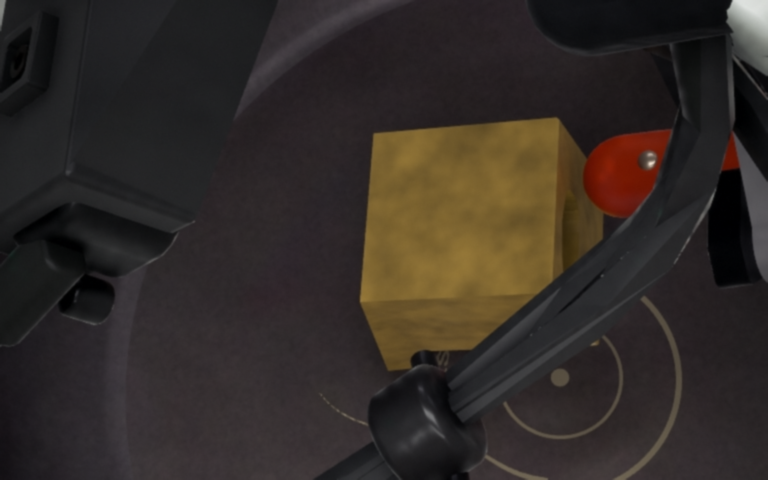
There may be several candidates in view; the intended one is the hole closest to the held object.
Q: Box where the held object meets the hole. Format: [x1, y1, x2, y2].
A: [458, 80, 768, 390]
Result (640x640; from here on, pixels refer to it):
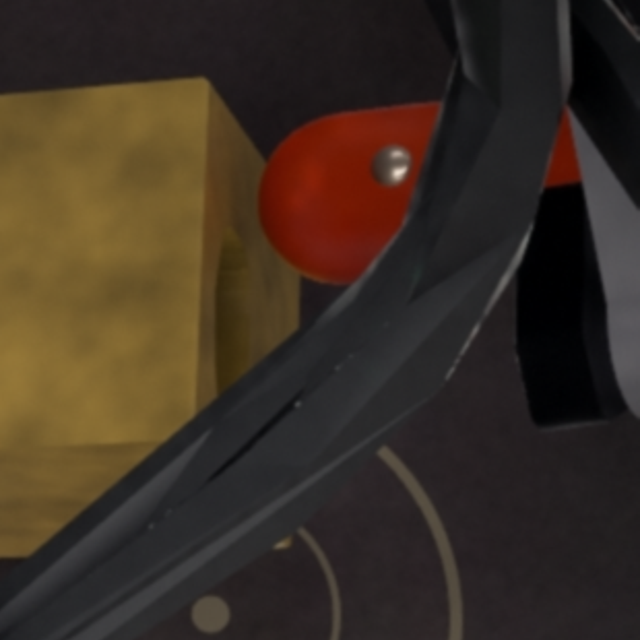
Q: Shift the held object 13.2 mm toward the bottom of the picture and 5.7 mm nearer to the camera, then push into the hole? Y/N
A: No. Tilt the held object's rear end 2.8° toward the bottom of the picture and 4.1° further from the camera, pivoting on its leading end. Then make that move, and slide it straight in.
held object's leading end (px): (261, 208)
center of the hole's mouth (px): (232, 328)
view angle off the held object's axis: 71.1°
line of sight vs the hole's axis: 74.6°
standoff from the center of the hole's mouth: 2.7 mm
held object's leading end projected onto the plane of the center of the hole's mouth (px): (237, 210)
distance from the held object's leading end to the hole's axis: 14.3 mm
